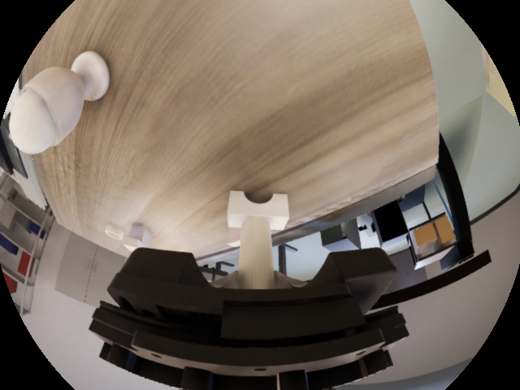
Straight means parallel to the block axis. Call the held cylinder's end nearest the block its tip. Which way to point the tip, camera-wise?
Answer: Toward the camera.
